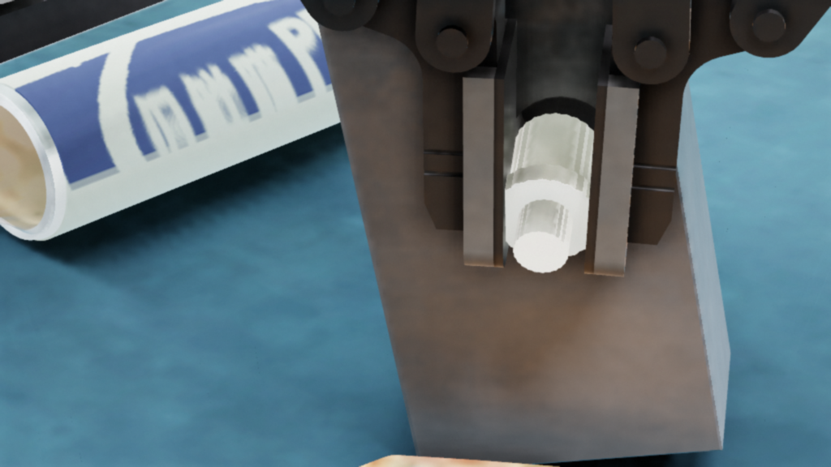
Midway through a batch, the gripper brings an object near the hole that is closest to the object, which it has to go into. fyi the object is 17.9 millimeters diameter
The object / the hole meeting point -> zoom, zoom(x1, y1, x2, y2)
zoom(400, 10, 680, 290)
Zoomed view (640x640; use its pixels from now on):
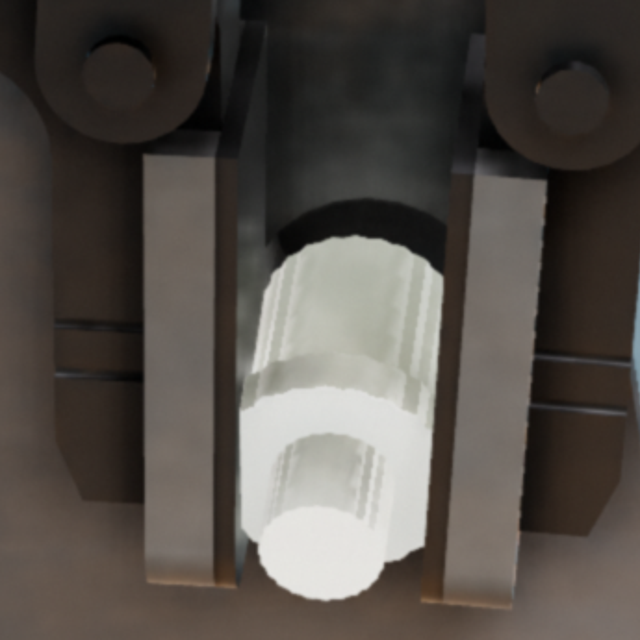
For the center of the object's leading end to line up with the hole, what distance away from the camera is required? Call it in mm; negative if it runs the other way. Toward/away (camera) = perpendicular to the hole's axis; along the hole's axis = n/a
2
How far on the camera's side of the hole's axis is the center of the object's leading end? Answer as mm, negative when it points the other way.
2
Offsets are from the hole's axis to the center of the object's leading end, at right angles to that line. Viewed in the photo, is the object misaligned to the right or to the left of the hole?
Left
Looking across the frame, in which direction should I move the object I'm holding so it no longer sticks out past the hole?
To the right.
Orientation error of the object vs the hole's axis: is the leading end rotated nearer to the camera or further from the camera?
Nearer
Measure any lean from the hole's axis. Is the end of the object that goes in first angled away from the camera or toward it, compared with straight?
toward
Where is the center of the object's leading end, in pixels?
(361, 306)
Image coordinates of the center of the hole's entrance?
(370, 310)
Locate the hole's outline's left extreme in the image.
(250, 281)
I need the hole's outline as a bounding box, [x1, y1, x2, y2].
[247, 197, 494, 420]
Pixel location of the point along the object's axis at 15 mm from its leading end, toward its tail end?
(340, 436)
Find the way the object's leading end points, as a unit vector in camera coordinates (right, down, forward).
[0.15, -0.66, 0.73]
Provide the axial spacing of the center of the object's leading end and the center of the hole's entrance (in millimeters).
4
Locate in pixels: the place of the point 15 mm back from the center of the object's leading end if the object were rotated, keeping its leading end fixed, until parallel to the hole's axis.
(339, 397)
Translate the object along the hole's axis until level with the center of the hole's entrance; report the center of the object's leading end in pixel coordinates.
(366, 285)
